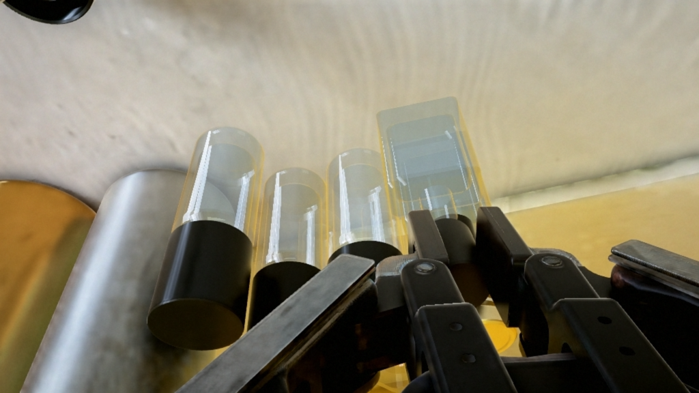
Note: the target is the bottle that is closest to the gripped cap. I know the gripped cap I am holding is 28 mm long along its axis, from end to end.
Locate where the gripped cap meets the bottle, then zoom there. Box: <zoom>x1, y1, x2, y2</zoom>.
<zoom>360, 150, 530, 320</zoom>
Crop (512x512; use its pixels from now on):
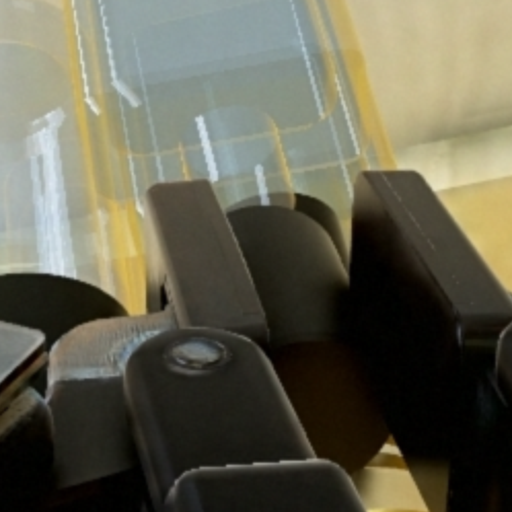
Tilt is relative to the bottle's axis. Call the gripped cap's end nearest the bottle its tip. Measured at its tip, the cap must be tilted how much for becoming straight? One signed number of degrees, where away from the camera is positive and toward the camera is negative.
-17°
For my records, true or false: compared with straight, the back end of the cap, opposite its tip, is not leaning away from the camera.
True
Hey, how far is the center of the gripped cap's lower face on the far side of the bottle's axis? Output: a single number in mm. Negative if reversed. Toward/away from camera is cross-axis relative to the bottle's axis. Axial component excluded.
2.4
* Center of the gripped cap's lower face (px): (257, 276)
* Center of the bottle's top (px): (243, 207)
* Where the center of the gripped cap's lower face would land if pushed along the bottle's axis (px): (244, 221)
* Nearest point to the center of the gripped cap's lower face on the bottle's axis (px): (256, 262)
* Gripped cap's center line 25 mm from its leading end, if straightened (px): (297, 454)
